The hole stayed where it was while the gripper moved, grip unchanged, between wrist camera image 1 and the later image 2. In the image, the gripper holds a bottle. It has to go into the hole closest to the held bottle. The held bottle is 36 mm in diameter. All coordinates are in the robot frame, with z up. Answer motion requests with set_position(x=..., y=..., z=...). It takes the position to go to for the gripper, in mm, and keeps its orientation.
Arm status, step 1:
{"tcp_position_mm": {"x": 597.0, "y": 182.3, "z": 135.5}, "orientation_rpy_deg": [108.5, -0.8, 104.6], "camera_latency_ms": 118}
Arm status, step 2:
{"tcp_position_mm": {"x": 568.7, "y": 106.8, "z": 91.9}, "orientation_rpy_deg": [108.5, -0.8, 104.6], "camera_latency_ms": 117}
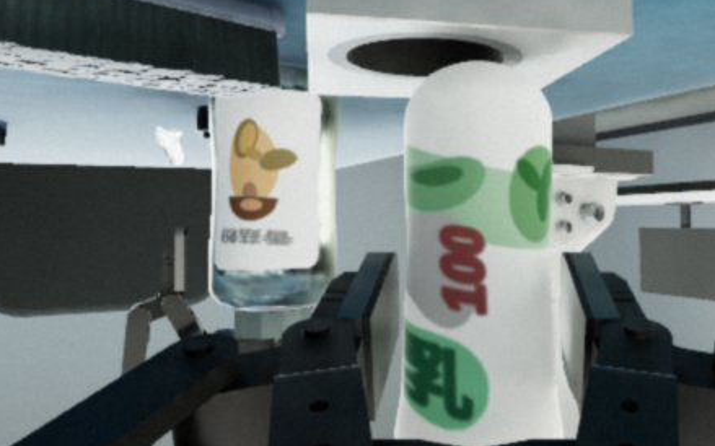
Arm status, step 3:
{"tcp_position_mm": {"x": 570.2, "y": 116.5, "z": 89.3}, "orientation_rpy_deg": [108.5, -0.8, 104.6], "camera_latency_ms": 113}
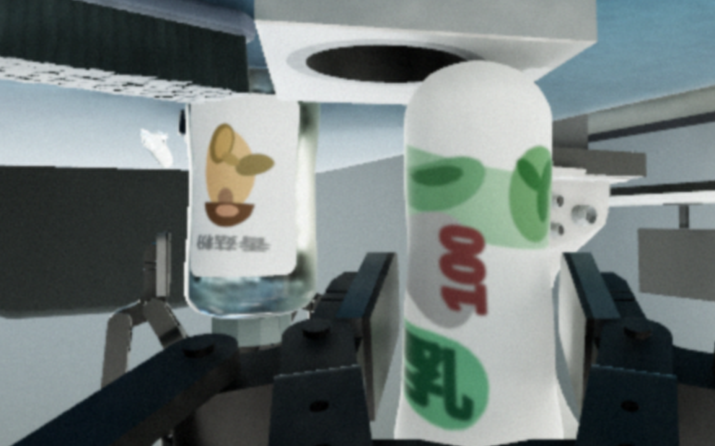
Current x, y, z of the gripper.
{"x": 570.2, "y": 116.5, "z": 89.3}
